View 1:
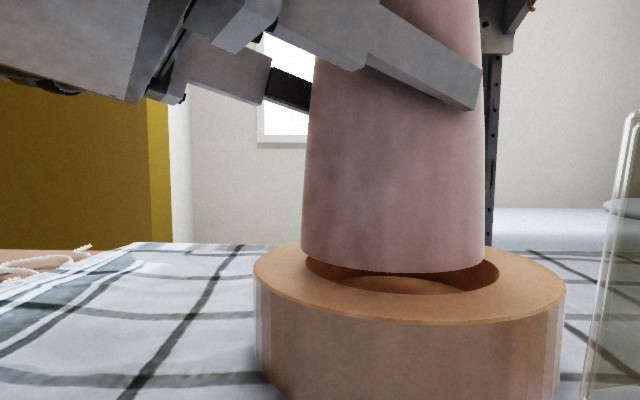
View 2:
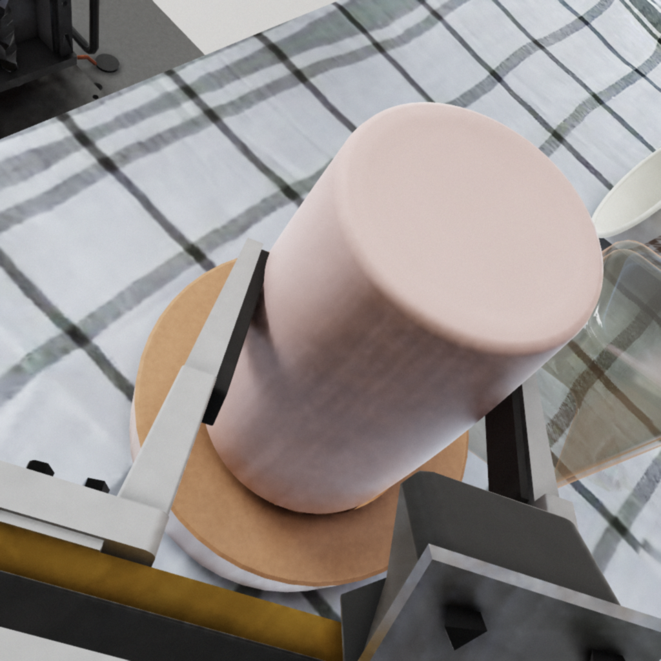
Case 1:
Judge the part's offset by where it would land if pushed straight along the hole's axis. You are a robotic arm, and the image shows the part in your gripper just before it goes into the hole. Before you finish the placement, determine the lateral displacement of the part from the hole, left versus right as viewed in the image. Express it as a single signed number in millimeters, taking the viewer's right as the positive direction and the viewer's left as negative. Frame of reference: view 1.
-4.1 mm
